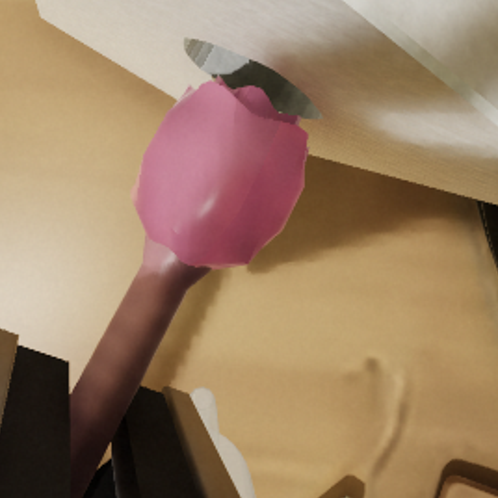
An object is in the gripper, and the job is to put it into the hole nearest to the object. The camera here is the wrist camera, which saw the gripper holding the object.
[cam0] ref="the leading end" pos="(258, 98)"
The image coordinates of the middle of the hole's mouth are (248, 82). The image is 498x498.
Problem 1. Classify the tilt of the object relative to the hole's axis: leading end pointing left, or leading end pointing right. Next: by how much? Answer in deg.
0°

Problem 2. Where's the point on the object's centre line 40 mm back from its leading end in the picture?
(110, 380)

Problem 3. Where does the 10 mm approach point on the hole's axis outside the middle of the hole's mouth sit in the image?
(213, 146)

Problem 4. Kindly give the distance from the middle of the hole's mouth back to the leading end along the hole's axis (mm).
1.4 mm

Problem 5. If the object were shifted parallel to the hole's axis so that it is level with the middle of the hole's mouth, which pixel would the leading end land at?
(263, 90)

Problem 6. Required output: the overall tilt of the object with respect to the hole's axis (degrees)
1°
